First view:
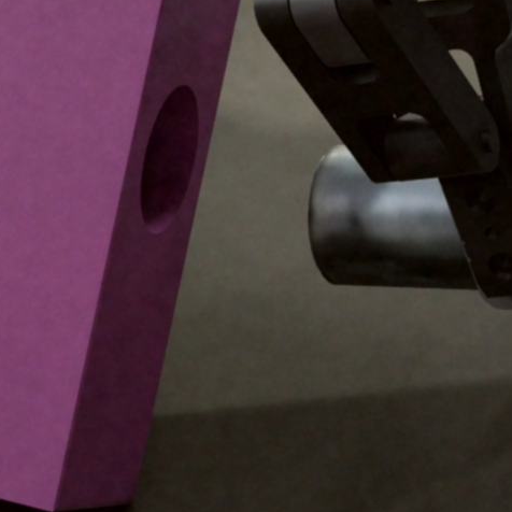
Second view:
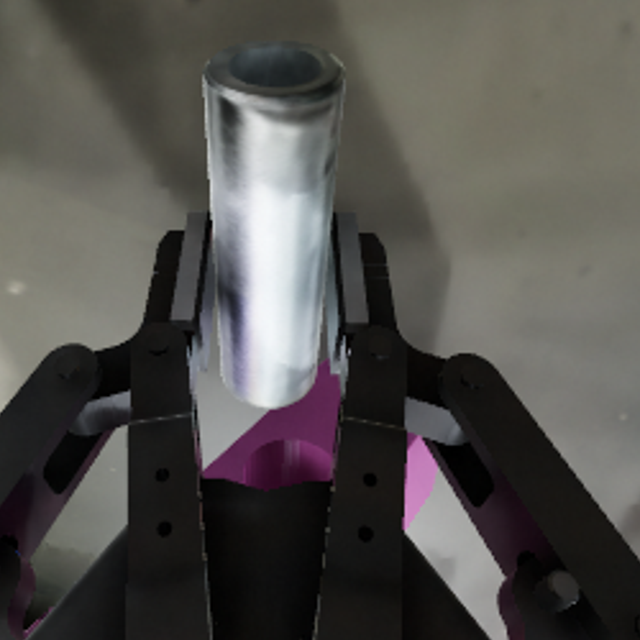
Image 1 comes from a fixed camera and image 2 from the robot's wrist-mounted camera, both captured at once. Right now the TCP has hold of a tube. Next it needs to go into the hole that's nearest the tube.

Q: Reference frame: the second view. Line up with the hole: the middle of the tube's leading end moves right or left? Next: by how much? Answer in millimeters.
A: right, 9 mm

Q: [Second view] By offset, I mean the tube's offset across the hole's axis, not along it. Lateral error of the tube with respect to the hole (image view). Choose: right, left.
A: Left

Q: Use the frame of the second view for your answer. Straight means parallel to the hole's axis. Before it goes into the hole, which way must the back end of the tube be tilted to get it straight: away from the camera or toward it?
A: The back end must be tilted 12° away from the camera.

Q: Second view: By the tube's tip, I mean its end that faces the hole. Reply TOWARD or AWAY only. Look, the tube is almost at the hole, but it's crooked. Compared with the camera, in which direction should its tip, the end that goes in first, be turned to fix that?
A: TOWARD

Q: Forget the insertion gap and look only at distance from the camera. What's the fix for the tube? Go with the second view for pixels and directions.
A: Move it toward the camera.
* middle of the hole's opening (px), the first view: (170, 159)
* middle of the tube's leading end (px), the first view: (333, 215)
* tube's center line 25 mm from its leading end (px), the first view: (442, 217)
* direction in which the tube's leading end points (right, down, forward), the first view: [-0.90, -0.02, 0.43]
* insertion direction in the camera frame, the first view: [-0.92, -0.20, 0.33]
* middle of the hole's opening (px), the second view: (291, 476)
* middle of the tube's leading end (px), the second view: (268, 370)
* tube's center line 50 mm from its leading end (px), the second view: (270, 251)
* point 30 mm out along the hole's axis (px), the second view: (295, 407)
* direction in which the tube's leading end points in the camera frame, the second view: [0.00, 0.75, 0.66]
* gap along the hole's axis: 34 mm
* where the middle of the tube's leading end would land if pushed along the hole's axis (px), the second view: (266, 448)
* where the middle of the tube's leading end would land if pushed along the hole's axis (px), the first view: (186, 183)
